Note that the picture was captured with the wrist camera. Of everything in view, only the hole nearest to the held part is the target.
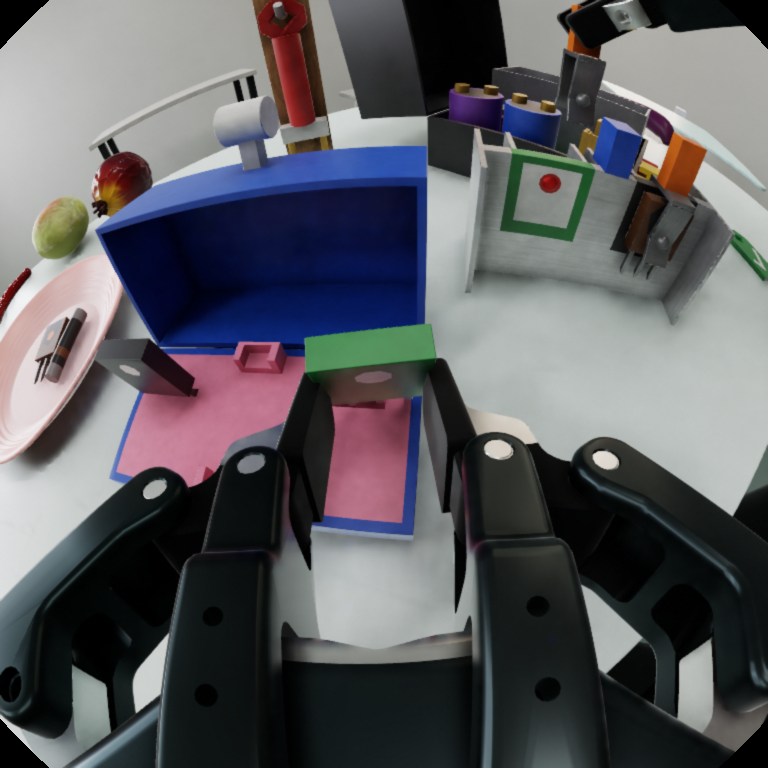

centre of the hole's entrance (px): (353, 402)
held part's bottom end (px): (381, 401)
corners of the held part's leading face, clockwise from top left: (352, 401), (409, 395), (410, 400), (352, 406)
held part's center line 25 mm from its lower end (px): (376, 382)
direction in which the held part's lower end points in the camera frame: [0.04, 0.28, 0.96]
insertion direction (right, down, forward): [0.07, 0.51, 0.86]
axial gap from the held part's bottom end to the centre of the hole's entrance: 1.2 mm
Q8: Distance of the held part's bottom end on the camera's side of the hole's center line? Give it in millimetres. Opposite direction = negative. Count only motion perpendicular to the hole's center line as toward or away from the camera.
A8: 2.9
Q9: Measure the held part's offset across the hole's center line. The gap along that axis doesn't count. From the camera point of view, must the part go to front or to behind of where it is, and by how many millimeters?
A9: To behind, 2.9 mm
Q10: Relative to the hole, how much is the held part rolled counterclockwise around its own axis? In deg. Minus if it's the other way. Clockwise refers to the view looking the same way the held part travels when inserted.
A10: 10
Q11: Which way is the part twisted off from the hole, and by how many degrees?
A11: Counterclockwise, 10°
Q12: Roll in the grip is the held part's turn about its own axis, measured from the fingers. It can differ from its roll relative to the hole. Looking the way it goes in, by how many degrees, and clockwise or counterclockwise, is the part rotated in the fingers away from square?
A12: It's rotated 2° counterclockwise away from square.
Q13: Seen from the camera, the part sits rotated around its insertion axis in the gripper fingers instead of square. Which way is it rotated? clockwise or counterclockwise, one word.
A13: counterclockwise
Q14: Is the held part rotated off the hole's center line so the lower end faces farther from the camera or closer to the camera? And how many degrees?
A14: 15° farther
